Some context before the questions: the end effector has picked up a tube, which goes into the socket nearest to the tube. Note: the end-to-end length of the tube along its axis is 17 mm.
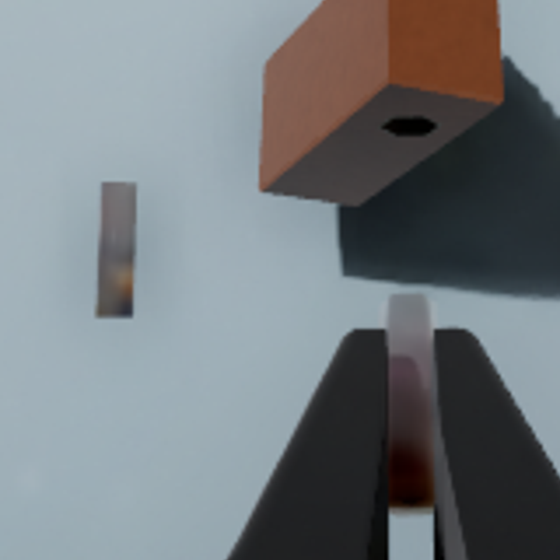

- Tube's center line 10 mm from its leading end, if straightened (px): (409, 426)
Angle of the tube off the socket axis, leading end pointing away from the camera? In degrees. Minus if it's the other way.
12
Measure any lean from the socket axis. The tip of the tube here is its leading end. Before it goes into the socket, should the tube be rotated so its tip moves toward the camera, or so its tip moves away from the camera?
It should be rotated so its tip moves toward the camera.
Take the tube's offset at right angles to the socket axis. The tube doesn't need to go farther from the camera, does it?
Yes, it does.
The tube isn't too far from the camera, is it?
No, it isn't.
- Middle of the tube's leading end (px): (408, 304)
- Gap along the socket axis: 19.5 mm
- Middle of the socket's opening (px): (409, 126)
